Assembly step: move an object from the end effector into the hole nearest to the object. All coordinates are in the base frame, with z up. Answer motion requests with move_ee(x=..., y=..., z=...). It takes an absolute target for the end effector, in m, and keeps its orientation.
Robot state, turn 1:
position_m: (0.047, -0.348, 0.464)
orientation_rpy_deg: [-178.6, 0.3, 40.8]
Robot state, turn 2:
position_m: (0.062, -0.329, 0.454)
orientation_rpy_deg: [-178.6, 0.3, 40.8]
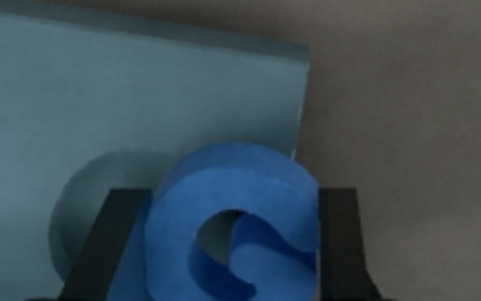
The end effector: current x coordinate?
0.062

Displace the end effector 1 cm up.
move_ee(x=0.062, y=-0.329, z=0.464)

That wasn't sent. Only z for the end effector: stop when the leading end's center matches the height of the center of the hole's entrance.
move_ee(x=0.062, y=-0.329, z=0.452)
